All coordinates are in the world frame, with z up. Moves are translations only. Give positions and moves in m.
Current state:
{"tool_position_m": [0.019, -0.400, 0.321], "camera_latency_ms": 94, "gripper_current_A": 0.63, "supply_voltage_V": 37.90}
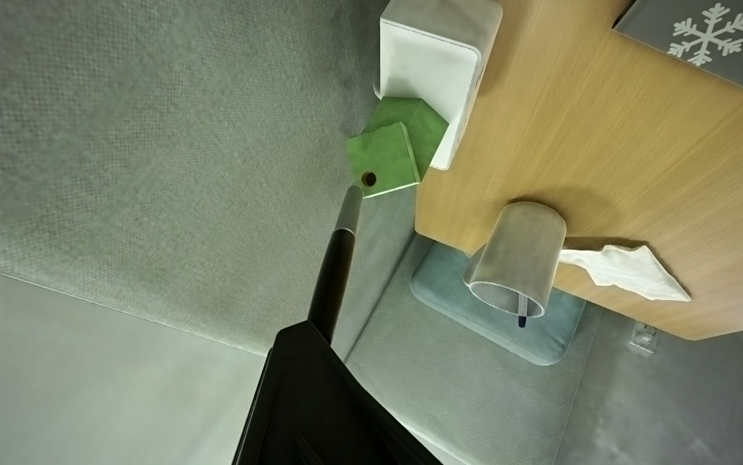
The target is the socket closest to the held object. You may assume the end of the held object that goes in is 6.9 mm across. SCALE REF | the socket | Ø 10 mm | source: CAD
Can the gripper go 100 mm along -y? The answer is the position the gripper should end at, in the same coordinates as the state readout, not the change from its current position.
[0.019, -0.500, 0.321]
